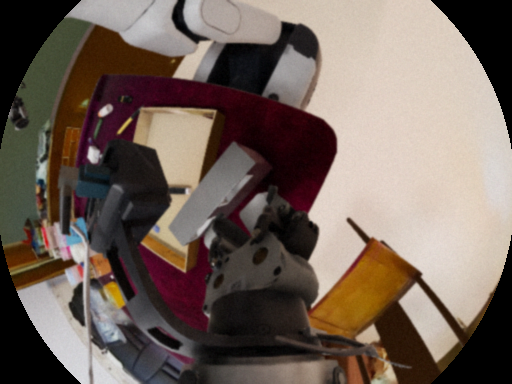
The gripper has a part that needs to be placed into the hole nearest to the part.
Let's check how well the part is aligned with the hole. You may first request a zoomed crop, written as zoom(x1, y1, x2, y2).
zoom(190, 120, 290, 220)
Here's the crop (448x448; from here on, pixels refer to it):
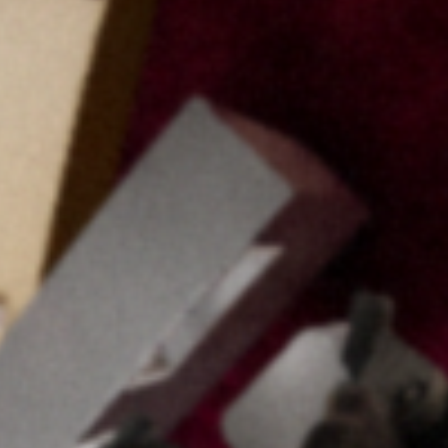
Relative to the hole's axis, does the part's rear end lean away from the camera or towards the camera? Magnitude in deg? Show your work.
If it were straight, the part would be seen about 83° from end-on
It's seen about 73° from end-on
Its rear end leans 83 - 73 = 10° towards the camera, so its leading end points away from the camera
=> 10 degrees towards
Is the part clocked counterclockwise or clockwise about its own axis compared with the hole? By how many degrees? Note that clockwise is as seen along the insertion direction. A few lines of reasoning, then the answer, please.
Across its leading end, its midline runs from (245, 411) to (334, 320)
Matched to the hole, that would run from (232, 413) to (345, 320)
So it's rolled about 16° counterclockwise
=> 16 degrees counterclockwise
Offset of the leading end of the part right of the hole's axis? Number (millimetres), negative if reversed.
6.2
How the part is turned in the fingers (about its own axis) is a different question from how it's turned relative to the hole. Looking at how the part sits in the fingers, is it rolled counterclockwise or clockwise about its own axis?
counterclockwise
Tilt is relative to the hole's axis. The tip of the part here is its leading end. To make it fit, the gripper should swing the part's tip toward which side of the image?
Left
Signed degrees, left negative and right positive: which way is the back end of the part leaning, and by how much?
-10°
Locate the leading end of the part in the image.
(287, 368)
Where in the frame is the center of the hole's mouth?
(205, 316)
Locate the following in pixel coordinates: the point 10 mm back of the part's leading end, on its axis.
(307, 399)
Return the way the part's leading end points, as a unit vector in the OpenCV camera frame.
[-0.53, -0.78, 0.33]
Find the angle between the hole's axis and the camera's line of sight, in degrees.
77
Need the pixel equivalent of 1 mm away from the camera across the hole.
0.8
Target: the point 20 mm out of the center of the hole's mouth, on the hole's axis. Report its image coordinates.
(255, 369)
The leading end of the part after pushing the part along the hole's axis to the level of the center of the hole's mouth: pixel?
(219, 297)
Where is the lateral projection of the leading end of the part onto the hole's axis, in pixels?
(271, 386)
